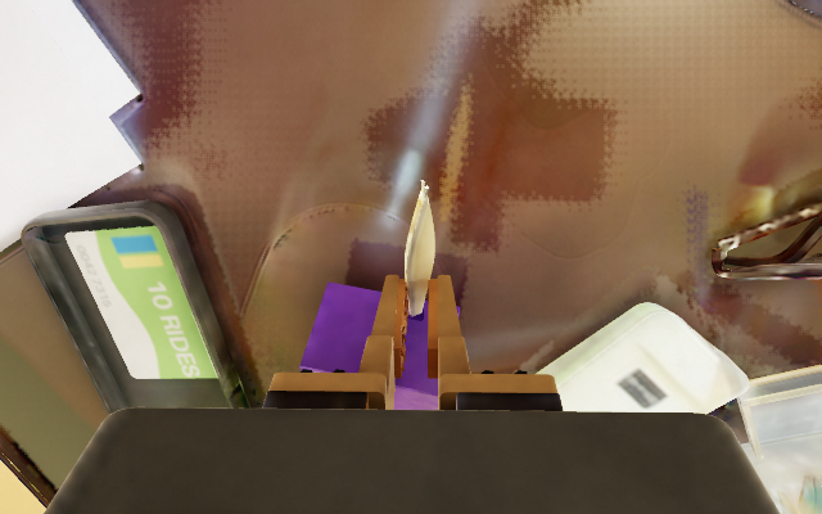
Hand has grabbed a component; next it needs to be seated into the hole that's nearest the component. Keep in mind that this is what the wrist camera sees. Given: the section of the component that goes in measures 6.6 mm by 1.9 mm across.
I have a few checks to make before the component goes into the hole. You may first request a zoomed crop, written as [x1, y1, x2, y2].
[340, 240, 470, 370]
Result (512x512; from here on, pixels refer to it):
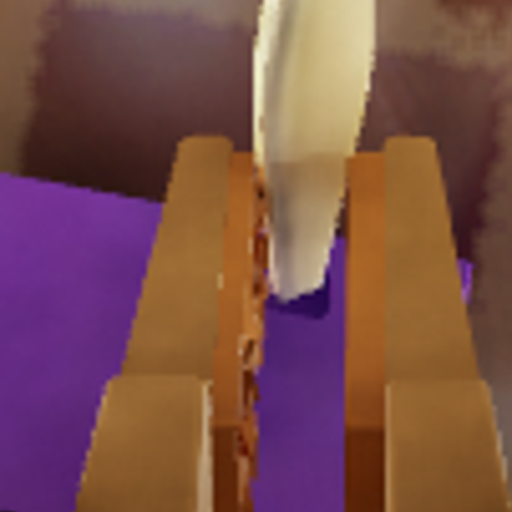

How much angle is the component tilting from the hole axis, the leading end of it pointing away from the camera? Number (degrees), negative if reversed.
-2

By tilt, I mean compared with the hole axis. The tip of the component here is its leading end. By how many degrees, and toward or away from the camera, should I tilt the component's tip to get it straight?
2 degrees, away from the camera.

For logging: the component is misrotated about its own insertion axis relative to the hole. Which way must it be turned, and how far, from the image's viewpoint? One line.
clockwise 37 degrees

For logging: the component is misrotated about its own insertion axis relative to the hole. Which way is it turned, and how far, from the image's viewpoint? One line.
counterclockwise 37 degrees

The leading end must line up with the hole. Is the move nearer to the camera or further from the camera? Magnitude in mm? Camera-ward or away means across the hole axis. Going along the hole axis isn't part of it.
Further, 8 mm

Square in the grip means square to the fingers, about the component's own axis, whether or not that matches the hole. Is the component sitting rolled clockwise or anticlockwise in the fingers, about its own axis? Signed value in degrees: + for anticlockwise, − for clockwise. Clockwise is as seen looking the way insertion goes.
26

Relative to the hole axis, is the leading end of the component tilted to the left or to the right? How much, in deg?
Left, 2°
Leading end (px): [297, 287]
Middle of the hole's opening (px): [283, 289]
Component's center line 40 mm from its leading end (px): [315, 29]
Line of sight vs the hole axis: 28°
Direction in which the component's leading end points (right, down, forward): [-0.03, 0.57, 0.82]
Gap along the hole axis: 16 mm
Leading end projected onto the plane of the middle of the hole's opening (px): [296, 367]
